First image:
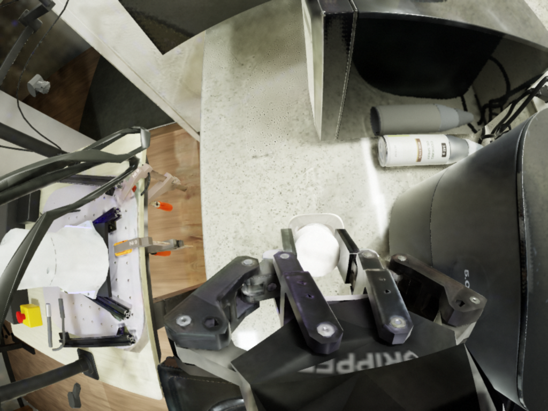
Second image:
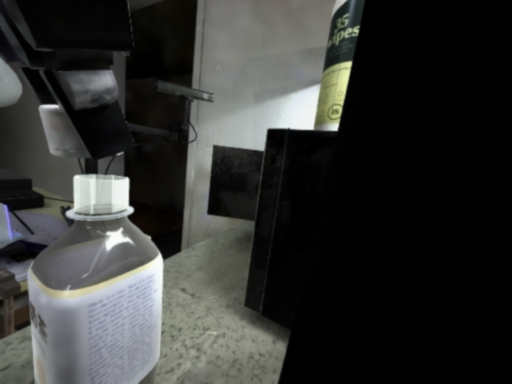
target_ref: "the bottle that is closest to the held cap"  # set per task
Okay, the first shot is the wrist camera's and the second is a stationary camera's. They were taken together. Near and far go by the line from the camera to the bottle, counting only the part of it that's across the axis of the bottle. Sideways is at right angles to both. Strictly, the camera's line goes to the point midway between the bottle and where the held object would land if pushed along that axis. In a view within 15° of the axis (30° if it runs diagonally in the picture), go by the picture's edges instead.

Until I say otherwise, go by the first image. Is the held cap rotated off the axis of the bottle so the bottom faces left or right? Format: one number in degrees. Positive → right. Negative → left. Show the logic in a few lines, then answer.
Bottom at (312, 247)
20 mm back along its center line: (316, 253)
If it were straight, that would be at (312, 247)
The difference has a component of 4.5 px right
At about 1.58 px/mm, that's 4.5 / 1.58 = 2.8 mm
Its upper end leans asin(2.8 / 20) = 8° that way, so its bottom points left
Answer: -8

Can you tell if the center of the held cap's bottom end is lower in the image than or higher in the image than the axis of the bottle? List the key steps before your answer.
Bottom at (312, 247), bottle at (316, 240)
Gap along the axis ≈ 14.0 mm
Pushed straight on, it lands at (312, 247)
Its miss has a component of 6.3 px toward the bottom of the picture
Scale that way ≈ 1.3 px/mm
Offset = 6.3 / 1.3 = 4.8 mm
Answer: lower

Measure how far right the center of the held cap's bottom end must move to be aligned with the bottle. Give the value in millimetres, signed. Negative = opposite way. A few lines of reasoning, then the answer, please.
Bottom at (312, 247), bottle at (316, 240)
Gap along the axis ≈ 14.0 mm
Pushed straight on, it lands at (312, 247)
Its miss has a component of 4.3 px left
Scale that way ≈ 1.3 px/mm
Offset = 4.3 / 1.3 = 3.3 mm
Answer: 3.3

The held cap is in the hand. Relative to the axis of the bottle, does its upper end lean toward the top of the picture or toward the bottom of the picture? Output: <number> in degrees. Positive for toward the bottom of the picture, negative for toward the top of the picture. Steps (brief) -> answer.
Bottom at (312, 247)
20 mm back along its center line: (316, 253)
If it were straight, that would be at (312, 247)
The difference has a component of 5.6 px toward the bottom of the picture
At about 1.57 px/mm, that's 5.6 / 1.57 = 3.6 mm
Its upper end leans asin(3.6 / 20) = 10° that way, so its bottom points toward the top of the picture
Answer: 10
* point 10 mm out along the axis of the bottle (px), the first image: (316, 240)
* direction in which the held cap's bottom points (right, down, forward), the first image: [0.01, -0.01, 1.00]
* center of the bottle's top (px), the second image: (103, 177)
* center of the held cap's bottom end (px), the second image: (90, 151)
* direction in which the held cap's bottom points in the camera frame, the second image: [-0.16, 0.92, 0.37]
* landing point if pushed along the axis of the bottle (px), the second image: (90, 176)

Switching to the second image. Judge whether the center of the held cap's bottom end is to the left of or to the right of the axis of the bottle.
left

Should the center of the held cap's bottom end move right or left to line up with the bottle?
right
